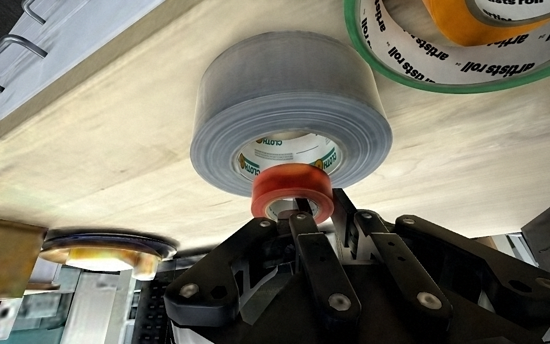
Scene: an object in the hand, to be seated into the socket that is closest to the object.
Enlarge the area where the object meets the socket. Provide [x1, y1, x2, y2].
[170, 50, 390, 270]
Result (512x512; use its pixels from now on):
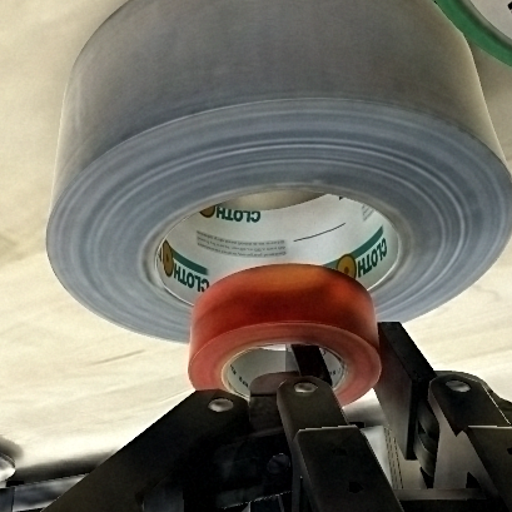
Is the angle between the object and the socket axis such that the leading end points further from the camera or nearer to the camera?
Further
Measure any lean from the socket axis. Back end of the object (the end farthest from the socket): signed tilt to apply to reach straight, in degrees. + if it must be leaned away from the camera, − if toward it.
10°
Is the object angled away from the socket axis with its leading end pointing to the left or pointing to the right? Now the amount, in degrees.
Right, 1 deg
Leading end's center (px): (282, 320)
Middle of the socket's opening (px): (277, 265)
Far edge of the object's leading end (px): (286, 366)
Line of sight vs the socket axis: 60 deg
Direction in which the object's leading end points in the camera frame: [-0.01, -0.78, 0.62]
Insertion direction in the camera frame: [-0.04, -0.88, 0.47]
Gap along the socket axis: 18.5 mm
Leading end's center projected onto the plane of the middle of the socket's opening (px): (278, 266)
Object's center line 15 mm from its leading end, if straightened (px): (286, 368)
